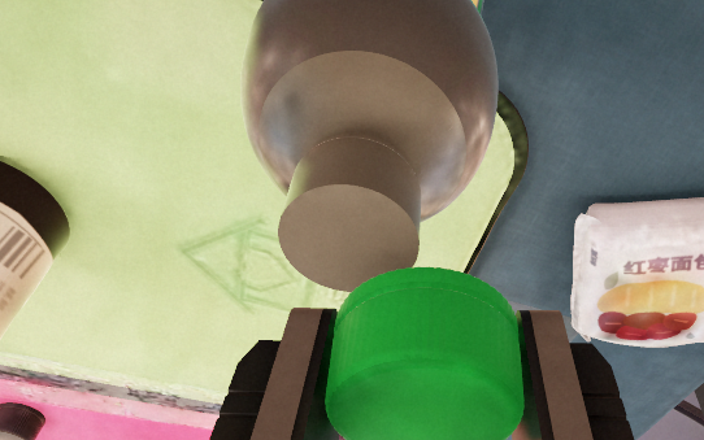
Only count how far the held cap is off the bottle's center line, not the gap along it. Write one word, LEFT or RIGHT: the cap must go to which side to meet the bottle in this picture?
LEFT

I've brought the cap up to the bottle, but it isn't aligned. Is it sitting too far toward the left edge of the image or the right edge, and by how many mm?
The right edge, 15 mm

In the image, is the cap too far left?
No

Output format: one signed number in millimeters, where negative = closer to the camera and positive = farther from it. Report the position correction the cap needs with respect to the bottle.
-3

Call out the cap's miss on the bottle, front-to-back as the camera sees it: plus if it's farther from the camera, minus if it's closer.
+3 mm
